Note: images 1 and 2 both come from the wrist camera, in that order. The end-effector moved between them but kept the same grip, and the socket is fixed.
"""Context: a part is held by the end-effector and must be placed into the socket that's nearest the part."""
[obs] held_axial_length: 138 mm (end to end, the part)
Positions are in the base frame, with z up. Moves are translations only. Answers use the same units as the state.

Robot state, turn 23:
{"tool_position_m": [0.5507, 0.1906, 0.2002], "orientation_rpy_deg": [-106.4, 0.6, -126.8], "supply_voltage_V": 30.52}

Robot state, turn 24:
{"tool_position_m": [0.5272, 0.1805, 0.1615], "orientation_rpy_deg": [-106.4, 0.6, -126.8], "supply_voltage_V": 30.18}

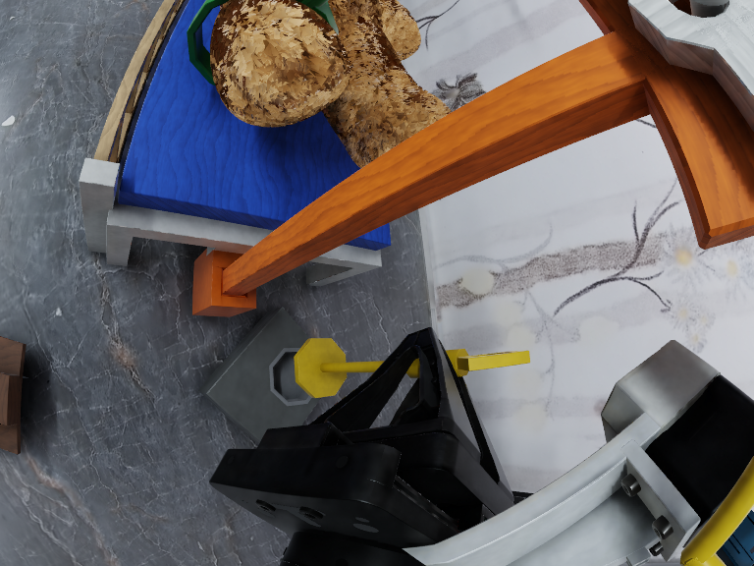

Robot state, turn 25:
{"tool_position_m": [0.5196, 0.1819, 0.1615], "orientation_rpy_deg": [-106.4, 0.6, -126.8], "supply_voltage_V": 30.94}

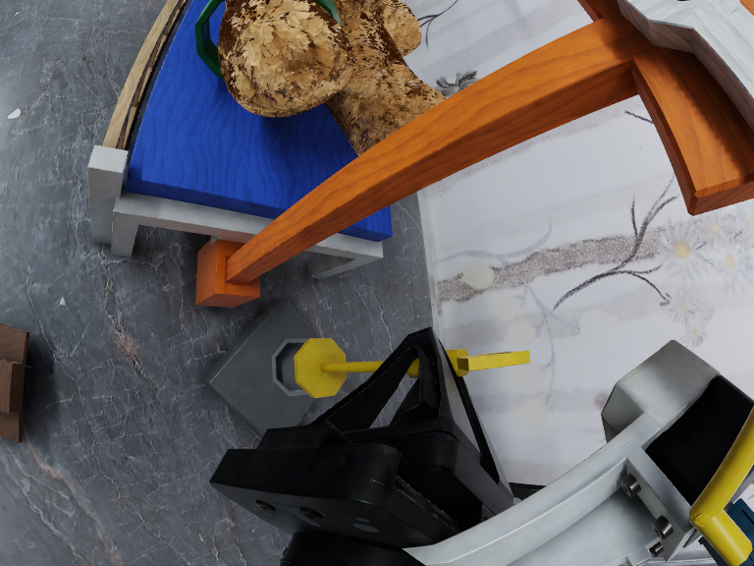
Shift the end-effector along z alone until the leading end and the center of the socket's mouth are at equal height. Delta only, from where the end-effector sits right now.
[0.0000, 0.0000, -0.0511]
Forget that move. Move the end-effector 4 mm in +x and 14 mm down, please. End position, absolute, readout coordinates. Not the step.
[0.5236, 0.1819, 0.1475]
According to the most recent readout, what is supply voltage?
30.94 V
